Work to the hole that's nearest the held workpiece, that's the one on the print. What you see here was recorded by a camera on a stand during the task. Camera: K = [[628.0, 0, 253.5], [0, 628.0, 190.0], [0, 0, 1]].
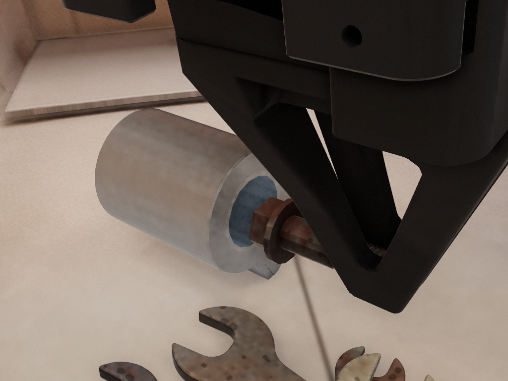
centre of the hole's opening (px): (254, 211)
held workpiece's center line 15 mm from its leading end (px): (307, 239)
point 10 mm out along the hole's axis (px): (280, 222)
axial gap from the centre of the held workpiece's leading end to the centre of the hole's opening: 7.1 mm
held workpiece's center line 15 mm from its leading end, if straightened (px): (306, 240)
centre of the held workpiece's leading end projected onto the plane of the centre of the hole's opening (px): (245, 214)
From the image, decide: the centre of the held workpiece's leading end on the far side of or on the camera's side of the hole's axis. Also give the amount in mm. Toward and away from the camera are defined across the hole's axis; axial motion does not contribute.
camera's side, 3.6 mm
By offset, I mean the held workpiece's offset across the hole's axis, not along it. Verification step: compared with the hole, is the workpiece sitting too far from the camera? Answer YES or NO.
NO
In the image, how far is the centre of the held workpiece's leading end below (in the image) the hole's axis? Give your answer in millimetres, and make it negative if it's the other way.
1.8
